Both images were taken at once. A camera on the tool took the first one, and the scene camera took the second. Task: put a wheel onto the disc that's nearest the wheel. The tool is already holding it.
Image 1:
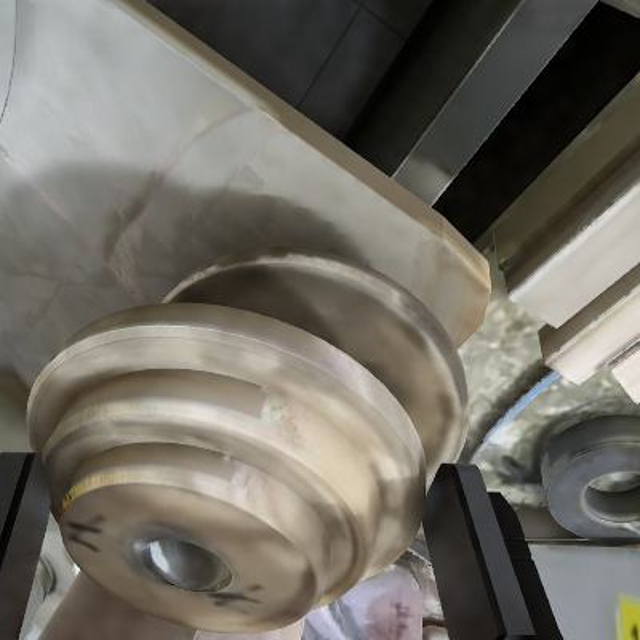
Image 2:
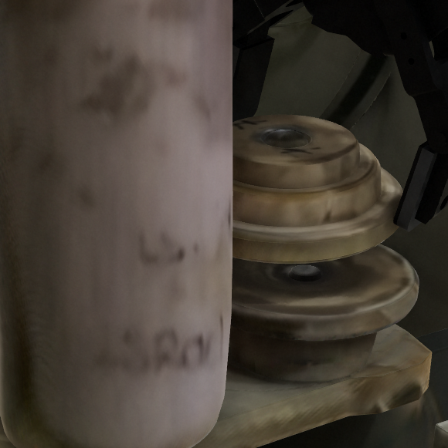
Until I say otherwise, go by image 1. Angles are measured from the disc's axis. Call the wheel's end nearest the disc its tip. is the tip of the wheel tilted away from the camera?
no
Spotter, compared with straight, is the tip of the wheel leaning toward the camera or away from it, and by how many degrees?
Toward the camera, 5.6°
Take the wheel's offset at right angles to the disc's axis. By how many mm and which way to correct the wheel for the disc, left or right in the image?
11.5 mm right
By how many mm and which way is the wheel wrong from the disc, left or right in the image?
11.5 mm left
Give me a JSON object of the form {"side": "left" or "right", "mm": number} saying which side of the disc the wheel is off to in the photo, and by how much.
{"side": "left", "mm": 11.5}
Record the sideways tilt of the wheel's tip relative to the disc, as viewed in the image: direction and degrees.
Left, 3.1°
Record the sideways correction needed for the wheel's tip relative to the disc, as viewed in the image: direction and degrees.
Right, 3.1°
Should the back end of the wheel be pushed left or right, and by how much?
Left, 3.1°
